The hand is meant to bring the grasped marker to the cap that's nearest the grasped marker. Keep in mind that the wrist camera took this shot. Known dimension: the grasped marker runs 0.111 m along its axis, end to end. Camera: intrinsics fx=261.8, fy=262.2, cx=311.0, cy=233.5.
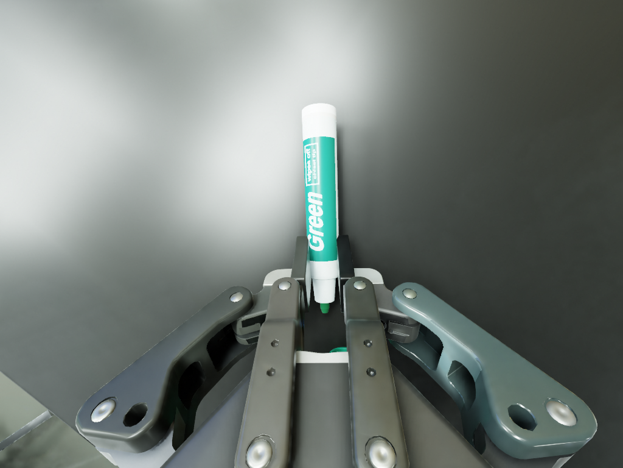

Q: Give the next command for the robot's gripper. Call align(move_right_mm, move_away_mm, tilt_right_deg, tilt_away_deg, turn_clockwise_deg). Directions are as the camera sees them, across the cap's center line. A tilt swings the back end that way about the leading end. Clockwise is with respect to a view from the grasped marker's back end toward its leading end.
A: align(9.1, 2.5, -1, 1, 0)

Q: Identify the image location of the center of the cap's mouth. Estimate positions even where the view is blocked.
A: (342, 353)

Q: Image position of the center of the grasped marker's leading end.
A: (325, 312)

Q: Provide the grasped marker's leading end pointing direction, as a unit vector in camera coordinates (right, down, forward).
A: [0.03, 1.00, 0.06]

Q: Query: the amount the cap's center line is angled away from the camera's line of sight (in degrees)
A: 63.2°

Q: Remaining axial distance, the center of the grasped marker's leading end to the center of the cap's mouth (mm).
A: 24.9 mm

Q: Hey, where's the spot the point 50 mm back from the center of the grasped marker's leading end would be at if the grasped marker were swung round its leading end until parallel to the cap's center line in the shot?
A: (320, 224)

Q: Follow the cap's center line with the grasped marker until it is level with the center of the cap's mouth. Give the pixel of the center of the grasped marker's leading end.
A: (327, 355)

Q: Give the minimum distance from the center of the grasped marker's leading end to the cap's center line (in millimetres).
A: 9.4 mm
